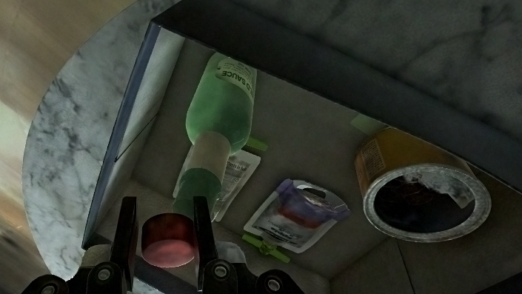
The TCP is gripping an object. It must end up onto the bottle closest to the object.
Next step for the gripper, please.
Swing the object's tail end 21° left, pivoting on its leading end. Move the object 7.6 mm right and 2.2 mm towards the camera. Then guide it straight on.

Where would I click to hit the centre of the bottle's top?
(190, 214)

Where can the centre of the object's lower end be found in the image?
(168, 228)

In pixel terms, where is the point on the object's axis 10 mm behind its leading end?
(169, 247)

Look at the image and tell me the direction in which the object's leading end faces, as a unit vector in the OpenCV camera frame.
[-0.07, -0.59, 0.80]
